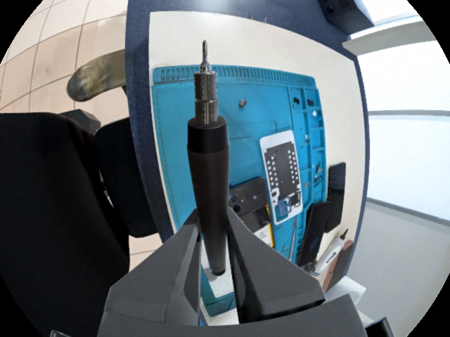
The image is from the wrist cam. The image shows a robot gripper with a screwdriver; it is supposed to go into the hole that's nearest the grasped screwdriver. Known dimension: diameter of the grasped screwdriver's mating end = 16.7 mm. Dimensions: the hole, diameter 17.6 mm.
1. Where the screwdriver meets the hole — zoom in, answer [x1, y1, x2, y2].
[160, 190, 260, 290]
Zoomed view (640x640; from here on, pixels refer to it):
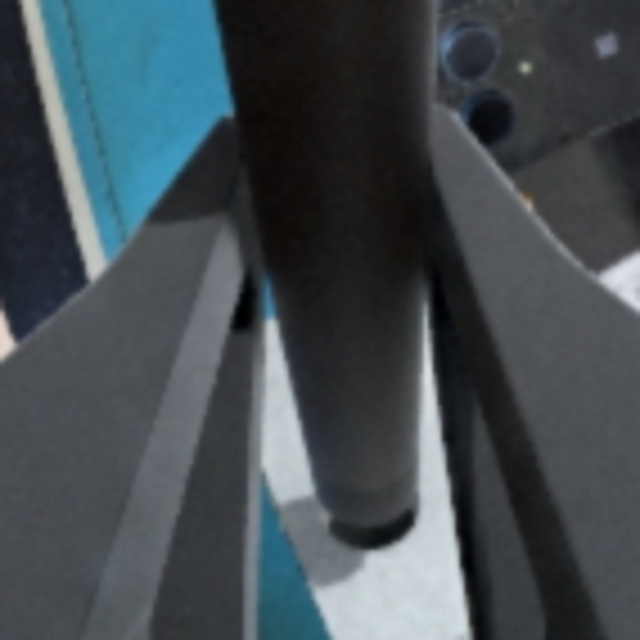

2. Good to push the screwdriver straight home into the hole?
Not yet. Tilt the screwdriver's tail end 7 deg toward the bottom of the picture, pivoting on its leading end. Then guide it straight in.

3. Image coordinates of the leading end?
(366, 481)

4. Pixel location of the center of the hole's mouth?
(369, 502)

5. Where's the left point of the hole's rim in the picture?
(318, 501)

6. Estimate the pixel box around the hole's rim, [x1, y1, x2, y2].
[318, 456, 420, 550]

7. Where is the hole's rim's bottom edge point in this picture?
(368, 550)

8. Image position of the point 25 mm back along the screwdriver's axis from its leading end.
(360, 422)

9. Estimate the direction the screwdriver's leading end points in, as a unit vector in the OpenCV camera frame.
[-0.01, 0.79, 0.61]

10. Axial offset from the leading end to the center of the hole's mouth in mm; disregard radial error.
Can't tell exactly from nearly end-on: roughly 2 to 23 mm. A look from the side would settle it.

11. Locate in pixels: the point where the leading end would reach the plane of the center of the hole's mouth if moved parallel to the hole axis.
(369, 505)

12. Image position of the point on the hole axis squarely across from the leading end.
(366, 478)
